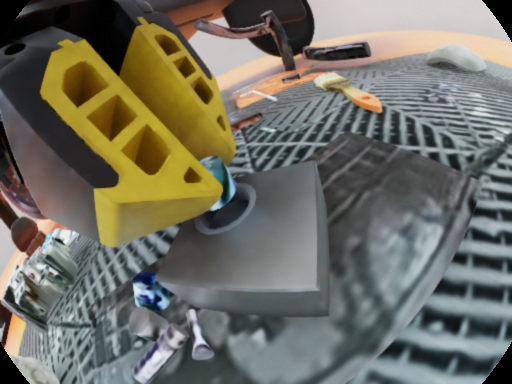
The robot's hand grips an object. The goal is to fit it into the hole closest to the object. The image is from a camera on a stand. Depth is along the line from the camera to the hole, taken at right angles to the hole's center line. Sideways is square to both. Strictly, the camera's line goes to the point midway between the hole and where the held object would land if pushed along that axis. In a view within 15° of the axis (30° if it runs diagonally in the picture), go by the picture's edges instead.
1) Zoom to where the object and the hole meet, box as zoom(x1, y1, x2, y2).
zoom(200, 160, 300, 260)
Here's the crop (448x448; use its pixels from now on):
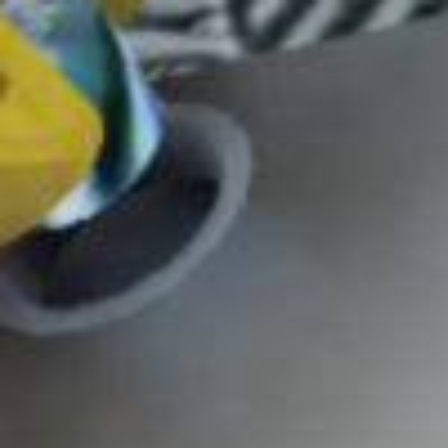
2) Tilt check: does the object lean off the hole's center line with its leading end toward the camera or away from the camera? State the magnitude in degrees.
2° away
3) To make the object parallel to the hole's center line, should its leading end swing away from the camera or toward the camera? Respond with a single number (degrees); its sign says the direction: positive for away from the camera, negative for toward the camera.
-2
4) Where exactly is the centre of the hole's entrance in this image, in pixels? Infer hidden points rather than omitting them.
[106, 207]
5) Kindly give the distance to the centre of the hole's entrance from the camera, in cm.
8.3 cm
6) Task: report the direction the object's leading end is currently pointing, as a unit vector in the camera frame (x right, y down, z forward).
[0.37, 0.70, 0.61]
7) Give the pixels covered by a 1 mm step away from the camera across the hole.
6.2
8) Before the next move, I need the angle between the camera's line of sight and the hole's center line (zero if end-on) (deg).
56
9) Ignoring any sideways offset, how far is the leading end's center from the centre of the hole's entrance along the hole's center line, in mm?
4.7 mm
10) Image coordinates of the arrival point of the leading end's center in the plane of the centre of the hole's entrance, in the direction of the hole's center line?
[101, 197]
